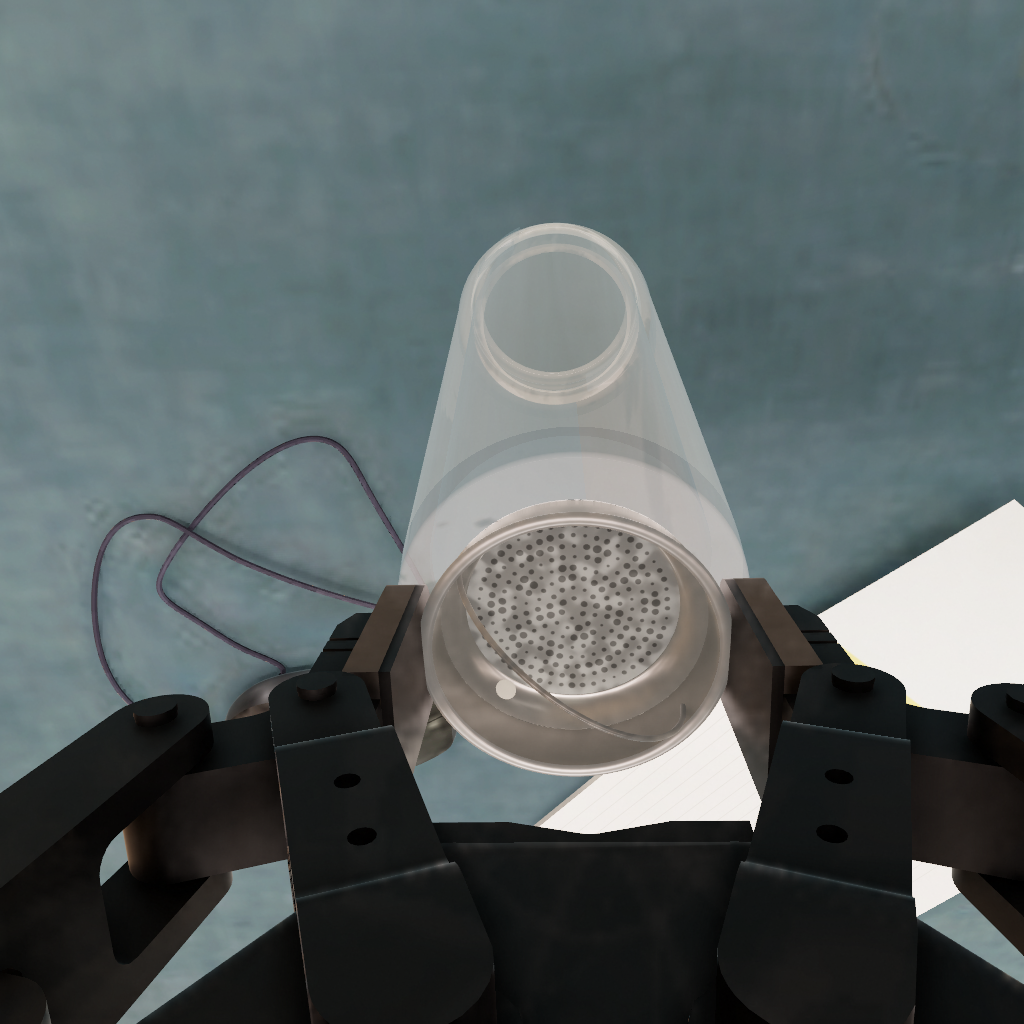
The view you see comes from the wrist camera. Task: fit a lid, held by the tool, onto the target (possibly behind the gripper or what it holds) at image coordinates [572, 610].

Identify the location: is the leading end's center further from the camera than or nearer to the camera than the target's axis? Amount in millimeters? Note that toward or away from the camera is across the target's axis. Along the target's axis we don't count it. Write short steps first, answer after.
Leading end at (572, 606), target at (572, 610)
Gap along the axis ≈ 6.7 mm
Pushed straight on, it lands at (571, 585)
Its miss has a component of 25.3 px nearer to the camera
Scale that way ≈ 4.38 px/mm
Offset = 25.3 / 4.38 = 5.8 mm
Answer: Nearer, 5.8 mm
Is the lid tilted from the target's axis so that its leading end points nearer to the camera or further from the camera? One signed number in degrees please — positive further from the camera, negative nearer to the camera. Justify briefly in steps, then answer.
If it were straight, the lid would be seen about 36° from end-on
It's seen about 32° from end-on
Its back end leans 36 - 32 = 4° nearer to the camera, so its leading end points further from the camera
Answer: 4
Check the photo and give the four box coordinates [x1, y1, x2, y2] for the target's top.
[398, 452, 751, 741]
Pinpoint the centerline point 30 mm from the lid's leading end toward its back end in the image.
(578, 713)
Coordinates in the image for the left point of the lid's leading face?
(455, 613)
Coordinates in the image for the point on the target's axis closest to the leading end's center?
(574, 632)
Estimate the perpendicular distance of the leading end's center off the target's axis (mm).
5.8 mm
